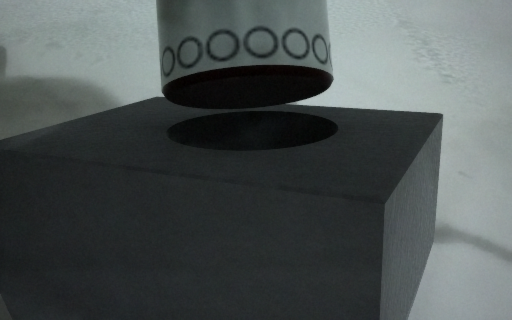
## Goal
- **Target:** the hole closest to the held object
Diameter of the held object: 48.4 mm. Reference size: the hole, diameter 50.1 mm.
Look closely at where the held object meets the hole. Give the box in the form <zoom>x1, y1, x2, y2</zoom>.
<zoom>100, 0, 390, 290</zoom>
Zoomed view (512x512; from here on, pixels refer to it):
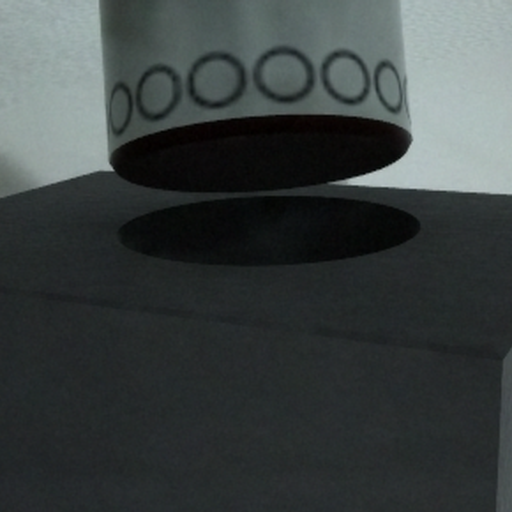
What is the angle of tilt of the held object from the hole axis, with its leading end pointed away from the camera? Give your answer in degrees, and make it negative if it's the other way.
-21
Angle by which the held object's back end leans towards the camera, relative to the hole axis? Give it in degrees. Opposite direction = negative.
-21
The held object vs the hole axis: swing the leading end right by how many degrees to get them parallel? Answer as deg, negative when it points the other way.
-2
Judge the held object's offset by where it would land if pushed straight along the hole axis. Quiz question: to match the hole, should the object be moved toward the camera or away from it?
Away from it
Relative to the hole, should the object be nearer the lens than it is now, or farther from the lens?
Farther
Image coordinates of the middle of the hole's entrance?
(268,225)
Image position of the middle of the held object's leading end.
(261,167)
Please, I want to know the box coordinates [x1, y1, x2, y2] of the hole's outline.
[116, 195, 420, 265]
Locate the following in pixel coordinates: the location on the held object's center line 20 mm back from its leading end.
(252,45)
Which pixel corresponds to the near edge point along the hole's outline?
(270,265)
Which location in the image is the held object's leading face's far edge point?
(265,192)
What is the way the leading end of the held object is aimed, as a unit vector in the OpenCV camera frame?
[0.07, 0.99, -0.08]
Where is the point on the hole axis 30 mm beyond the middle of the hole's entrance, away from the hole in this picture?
(262,39)
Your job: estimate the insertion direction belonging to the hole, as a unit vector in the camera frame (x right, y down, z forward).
[0.03, 0.96, 0.29]
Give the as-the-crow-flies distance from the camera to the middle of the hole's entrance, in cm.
15.5 cm
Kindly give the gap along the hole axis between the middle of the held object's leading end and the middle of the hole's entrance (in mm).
10.3 mm
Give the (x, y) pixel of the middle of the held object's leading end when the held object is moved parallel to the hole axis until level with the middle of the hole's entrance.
(263,229)
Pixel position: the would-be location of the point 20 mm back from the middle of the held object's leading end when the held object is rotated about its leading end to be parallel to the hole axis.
(257,38)
